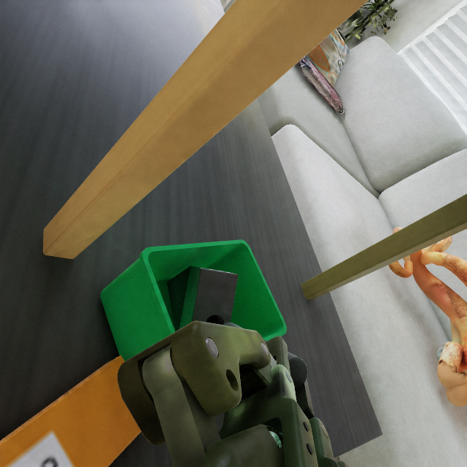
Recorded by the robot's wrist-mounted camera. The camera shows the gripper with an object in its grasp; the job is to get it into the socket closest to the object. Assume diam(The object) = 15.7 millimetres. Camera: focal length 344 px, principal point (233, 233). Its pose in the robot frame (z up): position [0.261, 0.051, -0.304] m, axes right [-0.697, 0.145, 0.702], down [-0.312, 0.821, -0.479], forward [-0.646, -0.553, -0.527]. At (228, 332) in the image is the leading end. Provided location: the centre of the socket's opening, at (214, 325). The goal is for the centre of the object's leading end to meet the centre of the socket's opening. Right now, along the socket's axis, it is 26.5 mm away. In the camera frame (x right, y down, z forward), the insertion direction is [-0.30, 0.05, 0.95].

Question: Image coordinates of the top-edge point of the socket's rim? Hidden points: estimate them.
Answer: (214, 314)
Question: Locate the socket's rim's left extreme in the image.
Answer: (204, 325)
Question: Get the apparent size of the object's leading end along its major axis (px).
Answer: 21 px
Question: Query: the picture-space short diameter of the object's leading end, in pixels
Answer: 19 px
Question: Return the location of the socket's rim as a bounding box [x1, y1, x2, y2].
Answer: [204, 315, 224, 335]
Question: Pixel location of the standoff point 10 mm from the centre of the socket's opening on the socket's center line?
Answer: (217, 327)
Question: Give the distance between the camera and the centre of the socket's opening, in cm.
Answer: 30.0 cm
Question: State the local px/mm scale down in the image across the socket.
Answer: 1.2
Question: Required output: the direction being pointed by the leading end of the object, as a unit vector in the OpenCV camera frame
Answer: [-0.32, 0.08, 0.94]
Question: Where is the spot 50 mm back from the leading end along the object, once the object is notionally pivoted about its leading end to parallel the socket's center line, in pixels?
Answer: (250, 350)
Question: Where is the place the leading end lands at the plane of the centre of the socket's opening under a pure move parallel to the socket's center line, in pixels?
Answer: (219, 325)
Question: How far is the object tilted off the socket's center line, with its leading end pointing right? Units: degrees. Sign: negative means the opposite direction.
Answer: -1.2
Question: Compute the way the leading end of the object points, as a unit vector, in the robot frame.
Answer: [-0.41, -0.50, -0.76]
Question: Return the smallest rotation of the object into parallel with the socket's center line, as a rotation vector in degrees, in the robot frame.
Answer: [-2, 1, 0]
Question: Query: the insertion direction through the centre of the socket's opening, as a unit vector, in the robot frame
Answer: [-0.42, -0.53, -0.73]
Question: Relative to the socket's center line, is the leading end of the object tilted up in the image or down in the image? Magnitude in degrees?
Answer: Down, 2.0 deg
